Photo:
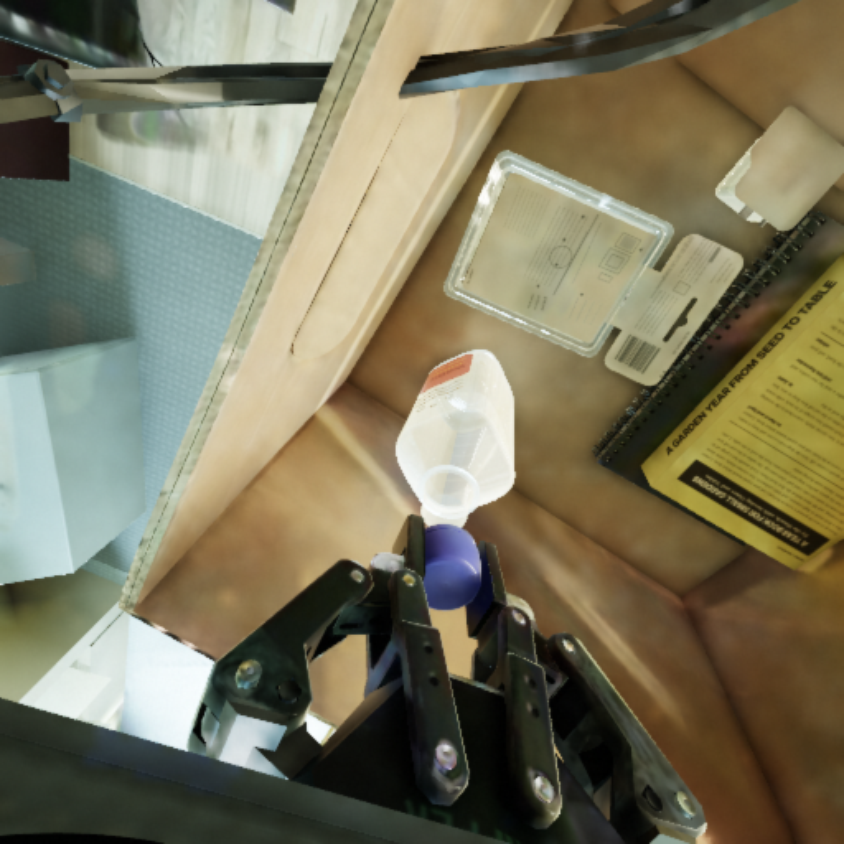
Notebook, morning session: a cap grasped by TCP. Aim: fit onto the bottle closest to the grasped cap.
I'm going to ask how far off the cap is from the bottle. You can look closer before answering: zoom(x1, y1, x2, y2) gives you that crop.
zoom(360, 460, 530, 630)
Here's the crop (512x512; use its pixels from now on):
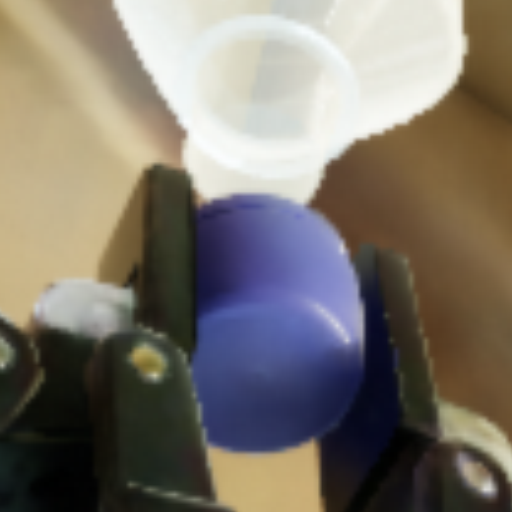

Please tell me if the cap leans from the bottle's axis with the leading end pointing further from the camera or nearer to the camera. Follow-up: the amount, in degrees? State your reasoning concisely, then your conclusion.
Leading end at (250, 271)
20 mm back along its center line: (255, 369)
If it were straight, that would be at (231, 373)
The difference has a component of 7.5 px nearer to the camera
At about 5.57 px/mm, that's 7.5 / 5.57 = 1.3 mm
Its tail end leans asin(1.3 / 20) = 4° that way, so its leading end points further from the camera
=> further, 4 degrees

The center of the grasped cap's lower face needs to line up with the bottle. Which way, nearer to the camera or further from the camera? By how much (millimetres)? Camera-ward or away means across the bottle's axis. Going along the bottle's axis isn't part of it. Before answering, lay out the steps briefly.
Leading end at (250, 271), bottle at (252, 162)
Gap along the axis ≈ 26.6 mm
Pushed straight on, it lands at (271, 161)
Its miss has a component of 5.2 px nearer to the camera
Scale that way ≈ 4.94 px/mm
Offset = 5.2 / 4.94 = 1.1 mm
=> further, 1.1 mm

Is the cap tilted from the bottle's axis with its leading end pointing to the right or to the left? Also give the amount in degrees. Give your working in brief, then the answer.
Leading end at (250, 271)
20 mm back along its center line: (255, 369)
If it were straight, that would be at (231, 373)
The difference has a component of 23.1 px to the right
At about 7.51 px/mm, that's 23.1 / 7.51 = 3.1 mm
Its tail end leans asin(3.1 / 20) = 9° that way, so its leading end points to the left
=> left, 9 degrees

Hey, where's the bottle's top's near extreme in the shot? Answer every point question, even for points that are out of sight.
(263, 105)

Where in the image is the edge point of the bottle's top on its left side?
(184, 147)

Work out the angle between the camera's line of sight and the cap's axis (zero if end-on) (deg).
39 degrees

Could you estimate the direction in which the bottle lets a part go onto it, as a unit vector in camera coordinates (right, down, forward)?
[0.17, -0.43, 0.89]
